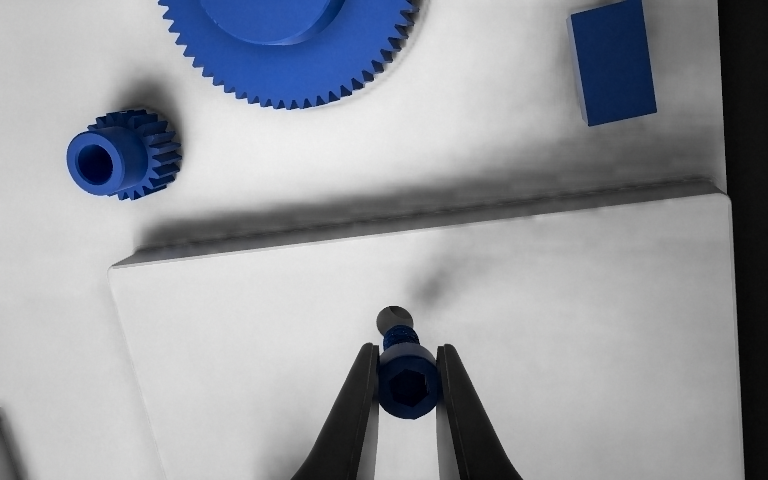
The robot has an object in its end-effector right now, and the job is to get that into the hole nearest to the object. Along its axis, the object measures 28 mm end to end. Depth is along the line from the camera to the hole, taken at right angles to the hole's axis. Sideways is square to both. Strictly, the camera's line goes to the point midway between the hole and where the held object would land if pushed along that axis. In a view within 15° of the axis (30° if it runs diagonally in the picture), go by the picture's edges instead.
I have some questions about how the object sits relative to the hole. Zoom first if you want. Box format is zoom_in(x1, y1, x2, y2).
zoom_in(330, 270, 470, 410)
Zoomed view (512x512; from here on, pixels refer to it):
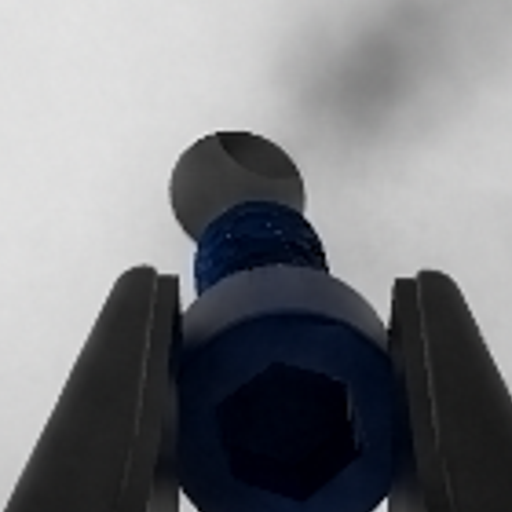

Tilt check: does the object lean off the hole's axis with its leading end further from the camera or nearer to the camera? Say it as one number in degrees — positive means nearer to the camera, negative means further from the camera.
-12.0

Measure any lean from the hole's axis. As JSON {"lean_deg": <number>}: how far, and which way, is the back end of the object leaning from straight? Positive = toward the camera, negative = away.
{"lean_deg": 12.0}

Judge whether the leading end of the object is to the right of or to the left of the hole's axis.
Right

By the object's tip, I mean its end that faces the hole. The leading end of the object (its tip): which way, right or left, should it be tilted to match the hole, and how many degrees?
Right, 9.7°

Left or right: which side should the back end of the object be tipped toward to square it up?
Left
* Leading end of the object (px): (258, 261)
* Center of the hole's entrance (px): (237, 196)
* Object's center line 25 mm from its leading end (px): (284, 409)
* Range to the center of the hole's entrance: 15.7 cm
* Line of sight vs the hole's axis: 25.6°
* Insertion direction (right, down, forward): [0.21, -0.27, 0.94]
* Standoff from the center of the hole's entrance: 8.4 mm
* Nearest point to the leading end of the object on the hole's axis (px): (211, 248)
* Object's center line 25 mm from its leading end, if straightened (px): (171, 459)
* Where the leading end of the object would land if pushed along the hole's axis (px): (282, 208)
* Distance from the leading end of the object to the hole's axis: 3.1 mm
